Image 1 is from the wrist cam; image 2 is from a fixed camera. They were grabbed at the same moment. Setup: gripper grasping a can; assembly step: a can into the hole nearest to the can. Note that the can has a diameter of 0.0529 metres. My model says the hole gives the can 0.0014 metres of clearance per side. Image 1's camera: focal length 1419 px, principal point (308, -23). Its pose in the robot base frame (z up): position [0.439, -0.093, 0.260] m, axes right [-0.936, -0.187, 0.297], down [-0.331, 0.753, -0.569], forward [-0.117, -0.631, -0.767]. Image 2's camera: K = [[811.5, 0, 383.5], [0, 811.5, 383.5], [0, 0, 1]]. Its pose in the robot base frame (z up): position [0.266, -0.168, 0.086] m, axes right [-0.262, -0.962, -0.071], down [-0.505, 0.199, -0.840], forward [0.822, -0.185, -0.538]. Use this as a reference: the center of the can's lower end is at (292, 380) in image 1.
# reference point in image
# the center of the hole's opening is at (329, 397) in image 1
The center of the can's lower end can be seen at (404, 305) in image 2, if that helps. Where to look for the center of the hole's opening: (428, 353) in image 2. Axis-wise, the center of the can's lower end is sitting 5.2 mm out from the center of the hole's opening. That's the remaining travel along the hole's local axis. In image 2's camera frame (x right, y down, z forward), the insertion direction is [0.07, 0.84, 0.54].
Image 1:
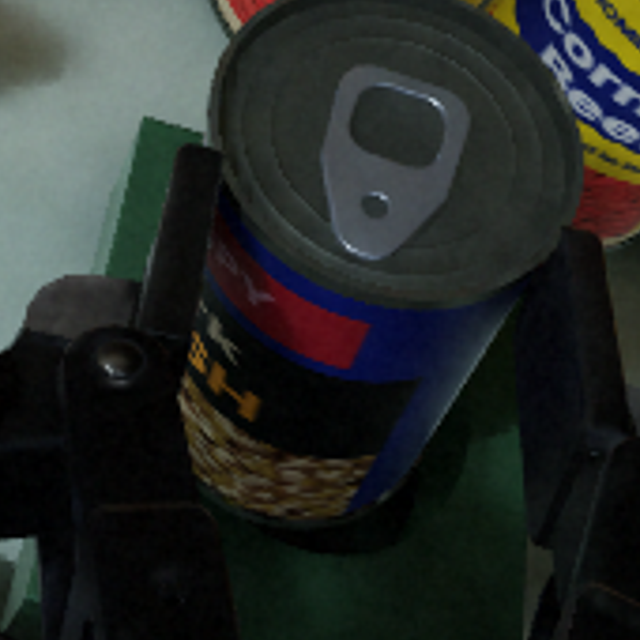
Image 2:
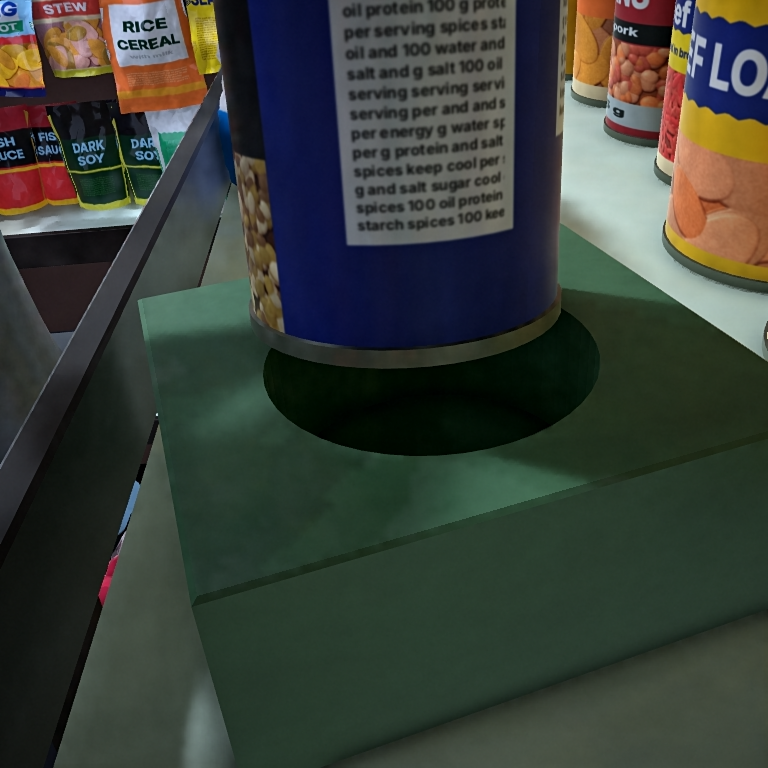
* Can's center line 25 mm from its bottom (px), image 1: (319, 316)
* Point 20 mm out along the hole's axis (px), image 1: (364, 357)
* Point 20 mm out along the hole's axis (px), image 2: (423, 242)
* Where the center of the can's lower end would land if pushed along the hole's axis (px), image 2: (406, 332)
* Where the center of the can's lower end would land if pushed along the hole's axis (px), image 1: (284, 390)

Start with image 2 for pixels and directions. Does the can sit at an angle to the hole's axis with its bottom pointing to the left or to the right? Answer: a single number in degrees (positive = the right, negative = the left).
-1

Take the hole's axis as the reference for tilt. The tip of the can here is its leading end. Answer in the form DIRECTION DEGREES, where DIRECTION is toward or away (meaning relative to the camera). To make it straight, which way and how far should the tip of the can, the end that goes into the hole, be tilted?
away 8

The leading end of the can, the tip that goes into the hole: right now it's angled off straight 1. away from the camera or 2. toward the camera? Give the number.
2

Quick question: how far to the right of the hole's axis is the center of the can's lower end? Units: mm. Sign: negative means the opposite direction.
-3.7

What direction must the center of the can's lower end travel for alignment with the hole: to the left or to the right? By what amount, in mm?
Right, 3.7 mm

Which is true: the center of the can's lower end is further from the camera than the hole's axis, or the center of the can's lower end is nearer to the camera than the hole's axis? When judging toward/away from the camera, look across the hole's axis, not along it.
Further

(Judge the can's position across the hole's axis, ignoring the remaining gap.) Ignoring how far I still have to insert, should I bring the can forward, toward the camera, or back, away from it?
I should bring it forward.

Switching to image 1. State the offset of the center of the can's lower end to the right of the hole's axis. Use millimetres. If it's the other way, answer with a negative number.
-8.7

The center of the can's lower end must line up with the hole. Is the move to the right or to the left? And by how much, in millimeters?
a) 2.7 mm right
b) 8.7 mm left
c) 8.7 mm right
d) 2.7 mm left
c
